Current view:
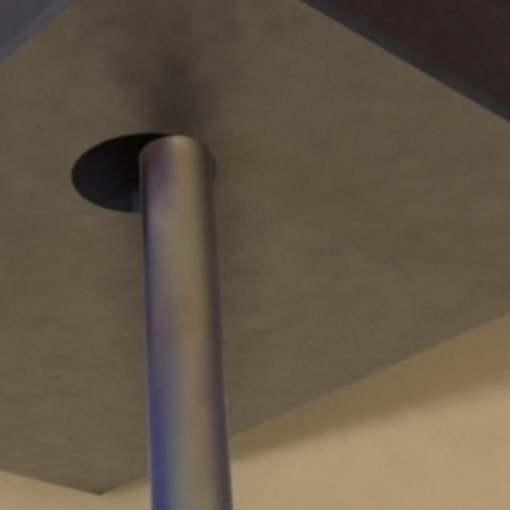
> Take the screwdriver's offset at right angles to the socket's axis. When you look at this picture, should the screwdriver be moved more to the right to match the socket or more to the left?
left

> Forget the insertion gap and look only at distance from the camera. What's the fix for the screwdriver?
Move it away from the camera.

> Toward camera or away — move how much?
4.4 mm away from the camera.
